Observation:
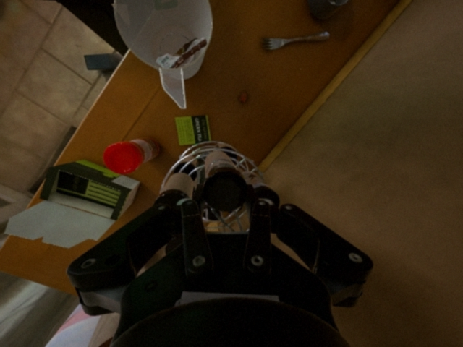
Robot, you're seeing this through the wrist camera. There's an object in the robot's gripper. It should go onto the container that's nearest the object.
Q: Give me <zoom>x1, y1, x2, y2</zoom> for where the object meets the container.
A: <zoom>170, 130, 270, 230</zoom>
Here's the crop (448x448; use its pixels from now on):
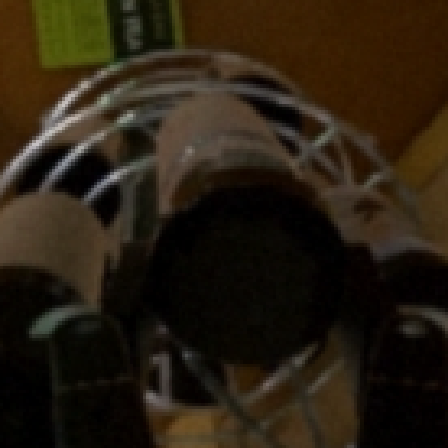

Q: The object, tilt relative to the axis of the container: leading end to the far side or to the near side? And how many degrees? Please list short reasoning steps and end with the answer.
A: Leading end at (249, 255)
10 mm back along its center line: (249, 276)
If it were straight, that would be at (255, 272)
The difference has a component of 2.1 px to the far side
At about 4.18 px/mm, that's 2.1 / 4.18 = 0.5 mm
Its tail end leans asin(0.5 / 10) = 3° that way, so its leading end points to the near side
Final answer: 3° to the near side
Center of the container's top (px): (234, 204)
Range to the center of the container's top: 21.2 cm

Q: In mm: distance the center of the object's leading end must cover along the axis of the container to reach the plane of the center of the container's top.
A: Hard to tell from this far: about 28 to 50 mm. A closer look would help.
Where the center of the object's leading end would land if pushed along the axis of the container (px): (228, 197)
